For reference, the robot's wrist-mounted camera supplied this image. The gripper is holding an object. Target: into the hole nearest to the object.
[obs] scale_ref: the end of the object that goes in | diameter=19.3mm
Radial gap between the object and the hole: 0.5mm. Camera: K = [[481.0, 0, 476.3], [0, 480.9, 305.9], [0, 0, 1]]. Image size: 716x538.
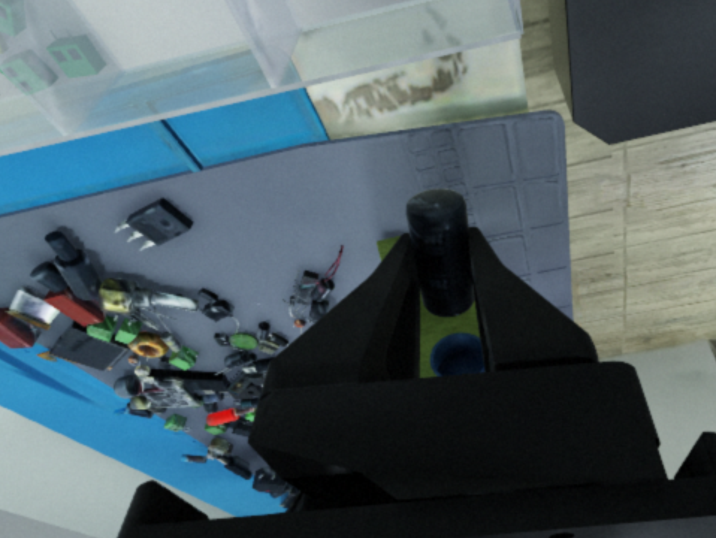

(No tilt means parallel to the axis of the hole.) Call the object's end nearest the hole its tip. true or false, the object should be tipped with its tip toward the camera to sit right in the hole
false
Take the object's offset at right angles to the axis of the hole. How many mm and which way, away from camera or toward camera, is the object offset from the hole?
10.6 mm away from the camera.
